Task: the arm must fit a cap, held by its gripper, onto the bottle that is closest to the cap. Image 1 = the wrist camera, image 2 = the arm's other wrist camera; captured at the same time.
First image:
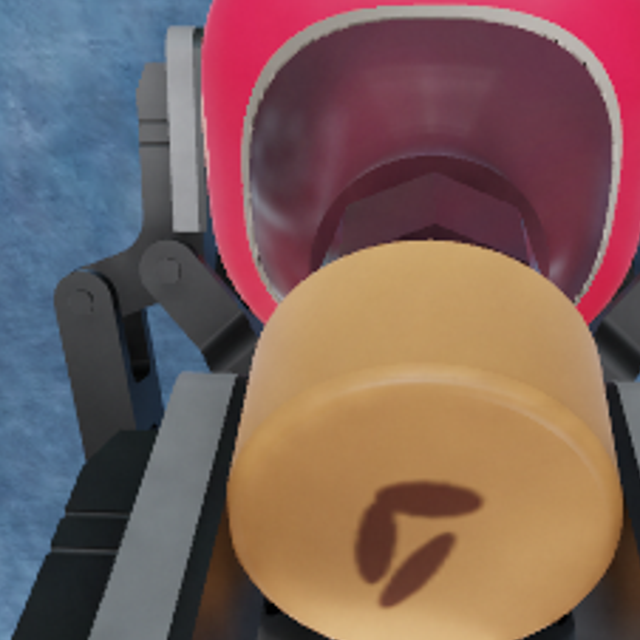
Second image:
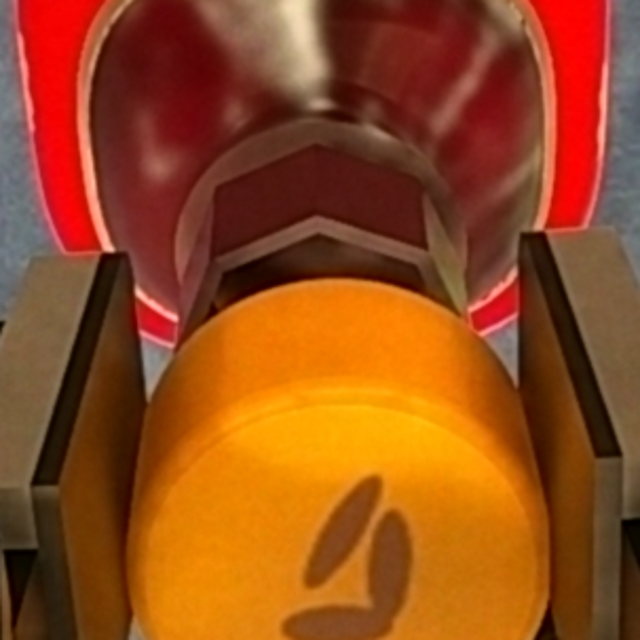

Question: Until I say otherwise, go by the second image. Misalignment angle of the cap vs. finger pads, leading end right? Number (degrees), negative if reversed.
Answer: -0.7

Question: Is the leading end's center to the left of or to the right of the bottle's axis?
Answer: right

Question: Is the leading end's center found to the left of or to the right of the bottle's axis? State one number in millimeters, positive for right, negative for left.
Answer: +0.7

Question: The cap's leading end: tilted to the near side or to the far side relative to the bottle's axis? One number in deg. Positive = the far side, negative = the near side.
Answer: +5.8

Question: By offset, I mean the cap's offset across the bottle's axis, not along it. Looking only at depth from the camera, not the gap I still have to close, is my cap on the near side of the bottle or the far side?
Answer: It's on the far side.

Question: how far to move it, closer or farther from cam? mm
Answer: closer, 2.0 mm
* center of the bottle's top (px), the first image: (429, 345)
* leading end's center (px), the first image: (423, 394)
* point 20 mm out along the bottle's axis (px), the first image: (430, 461)
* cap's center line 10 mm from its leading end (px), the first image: (422, 468)
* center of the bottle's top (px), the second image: (324, 351)
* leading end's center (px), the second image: (335, 456)
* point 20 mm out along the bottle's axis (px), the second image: (327, 490)
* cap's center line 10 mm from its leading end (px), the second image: (338, 522)
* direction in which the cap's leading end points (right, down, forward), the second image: [-0.04, -0.43, 0.90]
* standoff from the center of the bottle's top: 12.7 mm
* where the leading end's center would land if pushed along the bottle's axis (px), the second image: (332, 371)
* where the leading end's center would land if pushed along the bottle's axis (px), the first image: (423, 327)

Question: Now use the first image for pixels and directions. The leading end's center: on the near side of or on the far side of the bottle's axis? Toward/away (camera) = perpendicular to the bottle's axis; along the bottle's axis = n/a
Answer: near side

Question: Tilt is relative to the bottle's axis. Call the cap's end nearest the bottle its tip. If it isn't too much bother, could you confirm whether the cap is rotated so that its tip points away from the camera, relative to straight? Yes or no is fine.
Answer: No

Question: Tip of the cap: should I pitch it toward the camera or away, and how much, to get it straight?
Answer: Away, 5.7°
